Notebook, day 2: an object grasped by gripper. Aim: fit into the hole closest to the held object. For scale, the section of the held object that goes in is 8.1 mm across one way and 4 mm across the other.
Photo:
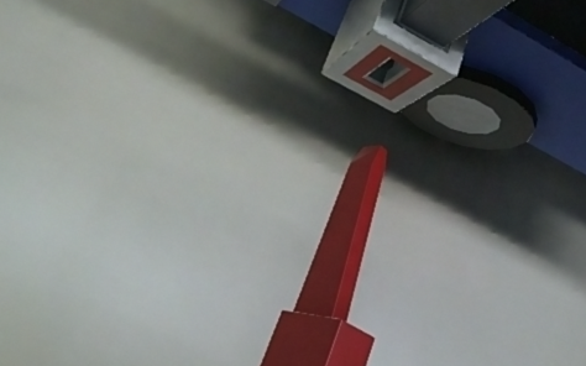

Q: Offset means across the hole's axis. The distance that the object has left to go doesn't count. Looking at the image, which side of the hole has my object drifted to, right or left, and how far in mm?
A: Right, 3.3 mm
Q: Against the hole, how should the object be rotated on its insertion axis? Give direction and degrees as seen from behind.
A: Anticlockwise 18°
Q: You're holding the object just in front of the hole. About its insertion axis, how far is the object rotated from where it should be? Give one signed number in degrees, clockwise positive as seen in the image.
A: +18°
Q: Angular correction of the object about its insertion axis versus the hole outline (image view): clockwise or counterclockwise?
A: counterclockwise
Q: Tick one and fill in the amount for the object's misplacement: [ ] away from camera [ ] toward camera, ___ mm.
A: Toward camera, 2.7 mm
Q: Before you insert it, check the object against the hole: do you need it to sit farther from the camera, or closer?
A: Farther
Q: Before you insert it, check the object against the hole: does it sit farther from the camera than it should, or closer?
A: Closer
